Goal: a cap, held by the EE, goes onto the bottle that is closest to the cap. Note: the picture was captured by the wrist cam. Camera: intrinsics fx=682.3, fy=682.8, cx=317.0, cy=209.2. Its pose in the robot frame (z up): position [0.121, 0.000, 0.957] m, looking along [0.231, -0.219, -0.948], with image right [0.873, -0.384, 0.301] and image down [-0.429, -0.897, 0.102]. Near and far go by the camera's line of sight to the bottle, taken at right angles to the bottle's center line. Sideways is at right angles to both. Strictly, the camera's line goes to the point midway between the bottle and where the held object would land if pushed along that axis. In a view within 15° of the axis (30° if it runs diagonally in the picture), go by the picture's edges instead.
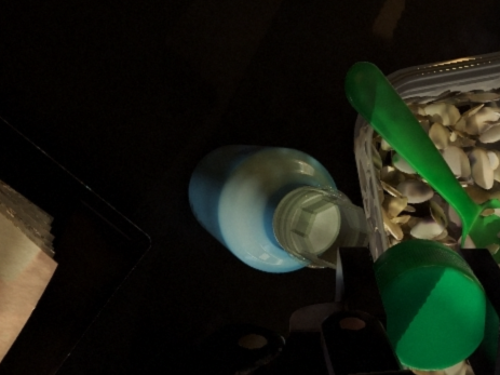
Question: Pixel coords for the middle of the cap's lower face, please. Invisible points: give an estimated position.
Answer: (417,288)
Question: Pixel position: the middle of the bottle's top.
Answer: (338,234)
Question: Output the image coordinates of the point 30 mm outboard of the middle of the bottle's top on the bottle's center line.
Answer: (378,251)
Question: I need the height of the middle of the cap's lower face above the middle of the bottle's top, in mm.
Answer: 38 mm
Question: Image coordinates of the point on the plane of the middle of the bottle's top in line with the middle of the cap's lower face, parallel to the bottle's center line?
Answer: (359,260)
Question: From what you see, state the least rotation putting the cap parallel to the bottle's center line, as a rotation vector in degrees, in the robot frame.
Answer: [-1, 17, 0]
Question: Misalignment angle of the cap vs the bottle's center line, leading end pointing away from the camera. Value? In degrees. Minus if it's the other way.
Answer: 11
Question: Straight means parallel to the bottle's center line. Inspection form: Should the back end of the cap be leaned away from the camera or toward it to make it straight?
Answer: The back end should be leaned 11° away from the camera.
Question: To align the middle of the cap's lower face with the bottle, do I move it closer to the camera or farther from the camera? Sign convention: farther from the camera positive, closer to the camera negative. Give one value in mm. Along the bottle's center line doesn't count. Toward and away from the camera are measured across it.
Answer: -9
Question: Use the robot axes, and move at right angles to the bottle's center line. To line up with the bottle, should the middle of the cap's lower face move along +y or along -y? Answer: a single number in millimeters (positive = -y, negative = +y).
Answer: -10
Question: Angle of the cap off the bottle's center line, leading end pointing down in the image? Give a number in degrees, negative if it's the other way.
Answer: -14
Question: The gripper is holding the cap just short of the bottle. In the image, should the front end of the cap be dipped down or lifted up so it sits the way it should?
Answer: down
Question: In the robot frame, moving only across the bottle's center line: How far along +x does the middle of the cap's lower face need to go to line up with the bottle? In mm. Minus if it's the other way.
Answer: -3
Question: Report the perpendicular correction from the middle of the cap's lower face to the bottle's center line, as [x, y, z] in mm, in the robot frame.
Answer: [-2.8, 9.9, 0.0]
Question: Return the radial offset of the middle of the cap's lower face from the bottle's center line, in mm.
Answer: 10 mm
